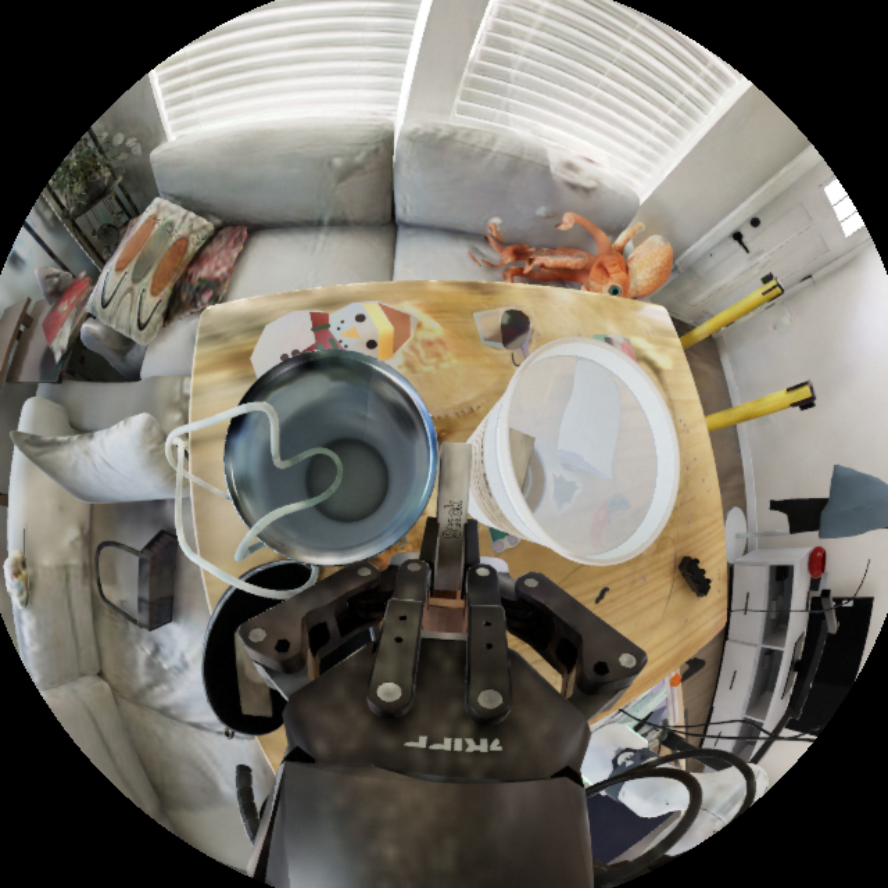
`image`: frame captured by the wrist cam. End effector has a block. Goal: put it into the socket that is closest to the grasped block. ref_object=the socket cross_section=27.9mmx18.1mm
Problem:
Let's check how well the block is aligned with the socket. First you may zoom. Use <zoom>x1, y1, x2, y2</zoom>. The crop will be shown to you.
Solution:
<zoom>330, 390, 550, 610</zoom>
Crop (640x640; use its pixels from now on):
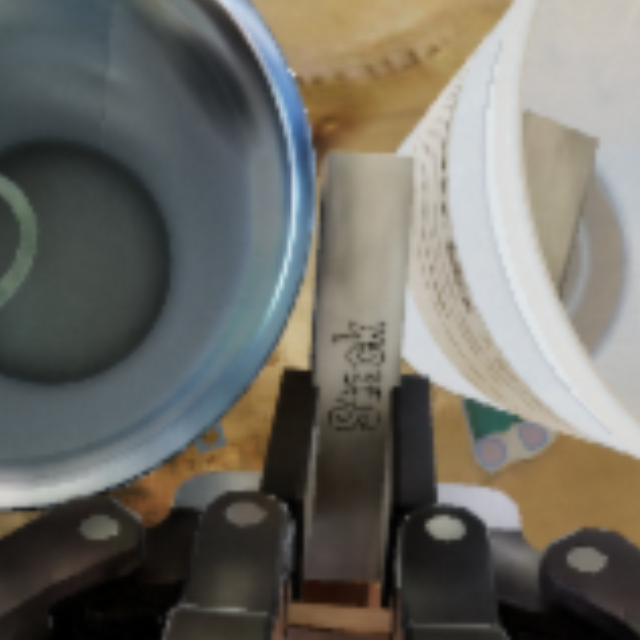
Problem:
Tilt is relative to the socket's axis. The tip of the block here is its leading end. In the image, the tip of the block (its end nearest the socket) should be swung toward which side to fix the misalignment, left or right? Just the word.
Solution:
left
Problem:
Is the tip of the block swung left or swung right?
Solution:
It's swung right.
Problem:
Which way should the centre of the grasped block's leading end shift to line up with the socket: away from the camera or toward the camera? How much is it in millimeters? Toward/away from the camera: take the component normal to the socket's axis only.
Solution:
Unclear from this view: somewhere between 4.0 mm toward and 11.0 mm away. I'd look again from closer, or from another side.
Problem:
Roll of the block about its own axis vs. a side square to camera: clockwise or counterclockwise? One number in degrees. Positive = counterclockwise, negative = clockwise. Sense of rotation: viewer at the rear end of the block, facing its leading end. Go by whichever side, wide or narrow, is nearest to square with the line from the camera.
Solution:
+5
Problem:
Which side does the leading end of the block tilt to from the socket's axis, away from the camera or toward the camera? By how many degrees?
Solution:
Away, 11 degrees
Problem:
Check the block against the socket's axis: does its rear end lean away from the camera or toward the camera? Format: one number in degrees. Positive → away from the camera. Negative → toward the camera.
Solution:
-11
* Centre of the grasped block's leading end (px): (338, 557)
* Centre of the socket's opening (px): (335, 588)
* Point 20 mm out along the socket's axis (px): (346, 486)
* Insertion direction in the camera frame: [-0.11, 0.97, -0.23]
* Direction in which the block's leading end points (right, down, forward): [-0.07, 1.00, -0.05]
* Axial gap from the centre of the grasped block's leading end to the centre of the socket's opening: 6.2 mm
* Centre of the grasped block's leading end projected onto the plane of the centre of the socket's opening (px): (334, 588)
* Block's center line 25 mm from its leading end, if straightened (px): (352, 427)
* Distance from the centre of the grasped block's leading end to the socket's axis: 0.2 mm
